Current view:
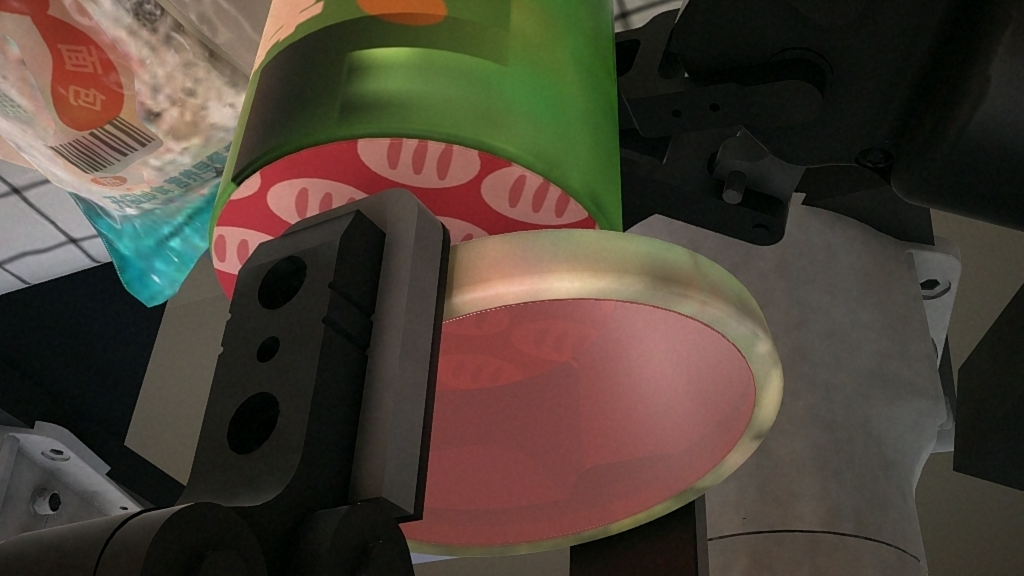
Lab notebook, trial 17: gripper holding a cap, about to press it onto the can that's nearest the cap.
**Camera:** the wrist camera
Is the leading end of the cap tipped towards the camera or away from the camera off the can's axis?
away
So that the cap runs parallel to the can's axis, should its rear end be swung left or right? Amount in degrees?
left, 10.4 degrees
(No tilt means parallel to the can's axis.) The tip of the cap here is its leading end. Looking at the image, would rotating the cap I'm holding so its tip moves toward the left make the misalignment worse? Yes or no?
Yes
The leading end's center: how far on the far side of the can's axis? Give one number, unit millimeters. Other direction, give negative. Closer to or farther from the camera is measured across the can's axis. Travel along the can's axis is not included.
-8.1
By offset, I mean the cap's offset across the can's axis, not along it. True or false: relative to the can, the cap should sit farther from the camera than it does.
True
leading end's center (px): (524, 395)
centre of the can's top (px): (416, 286)
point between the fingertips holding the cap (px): (524, 362)
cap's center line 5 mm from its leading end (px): (529, 425)
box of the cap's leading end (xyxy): [270, 226, 765, 513]
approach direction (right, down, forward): [0.04, -0.80, 0.60]
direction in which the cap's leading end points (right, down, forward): [-0.14, -0.77, 0.63]
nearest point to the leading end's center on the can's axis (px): (400, 413)
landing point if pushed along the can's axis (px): (529, 265)
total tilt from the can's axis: 11.0 degrees
